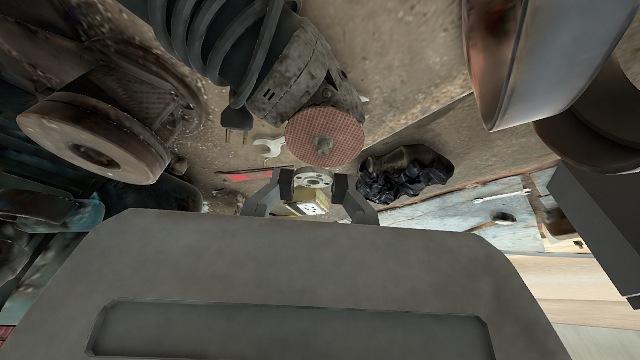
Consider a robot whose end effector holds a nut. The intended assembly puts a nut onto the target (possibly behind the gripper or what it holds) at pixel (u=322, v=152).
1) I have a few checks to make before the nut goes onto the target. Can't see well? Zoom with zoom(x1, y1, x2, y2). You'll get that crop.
zoom(260, 120, 360, 220)
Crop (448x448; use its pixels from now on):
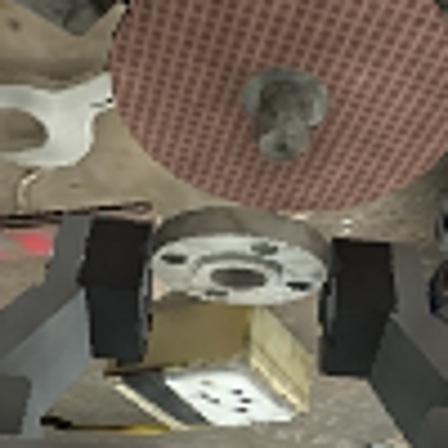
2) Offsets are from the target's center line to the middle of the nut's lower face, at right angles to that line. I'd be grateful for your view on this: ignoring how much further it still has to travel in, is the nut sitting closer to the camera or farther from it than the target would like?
farther
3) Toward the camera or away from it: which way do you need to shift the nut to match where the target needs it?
Toward
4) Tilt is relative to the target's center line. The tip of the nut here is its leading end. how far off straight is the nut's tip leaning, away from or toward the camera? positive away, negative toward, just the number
-12°
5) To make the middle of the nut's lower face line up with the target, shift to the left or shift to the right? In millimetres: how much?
Right, 4 mm
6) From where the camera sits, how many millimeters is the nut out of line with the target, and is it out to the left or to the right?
4 mm, to the left
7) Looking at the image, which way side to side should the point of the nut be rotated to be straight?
Right
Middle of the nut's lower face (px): (241, 246)
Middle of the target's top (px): (280, 146)
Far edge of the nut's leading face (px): (237, 278)
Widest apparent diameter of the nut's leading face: 175 px
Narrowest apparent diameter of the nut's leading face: 72 px
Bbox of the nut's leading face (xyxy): [153, 206, 328, 279]
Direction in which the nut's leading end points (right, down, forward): [0.06, -0.92, 0.39]
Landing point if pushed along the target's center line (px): (250, 180)
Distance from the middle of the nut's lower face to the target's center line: 11 mm
